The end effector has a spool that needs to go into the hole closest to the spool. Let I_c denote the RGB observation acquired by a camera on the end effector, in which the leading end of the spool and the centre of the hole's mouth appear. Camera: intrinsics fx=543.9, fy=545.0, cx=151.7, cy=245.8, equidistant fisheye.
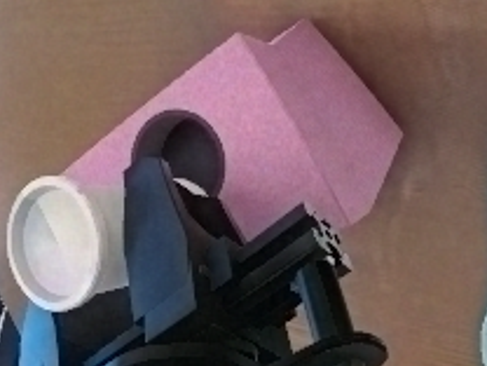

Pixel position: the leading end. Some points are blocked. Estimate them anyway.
(175,230)
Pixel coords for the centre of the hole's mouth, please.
(175,164)
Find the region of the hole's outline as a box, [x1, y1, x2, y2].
[135, 114, 220, 212]
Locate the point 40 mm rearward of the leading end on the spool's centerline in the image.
(78,240)
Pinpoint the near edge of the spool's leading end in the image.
(219,222)
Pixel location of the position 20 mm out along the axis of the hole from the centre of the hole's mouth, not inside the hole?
(138,168)
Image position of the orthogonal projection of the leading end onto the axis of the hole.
(153,166)
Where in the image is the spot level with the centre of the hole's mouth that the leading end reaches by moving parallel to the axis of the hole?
(196,223)
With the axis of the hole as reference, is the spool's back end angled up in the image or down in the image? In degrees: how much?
up, 6 degrees
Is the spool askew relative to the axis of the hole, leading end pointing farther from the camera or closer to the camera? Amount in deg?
closer, 1 degree
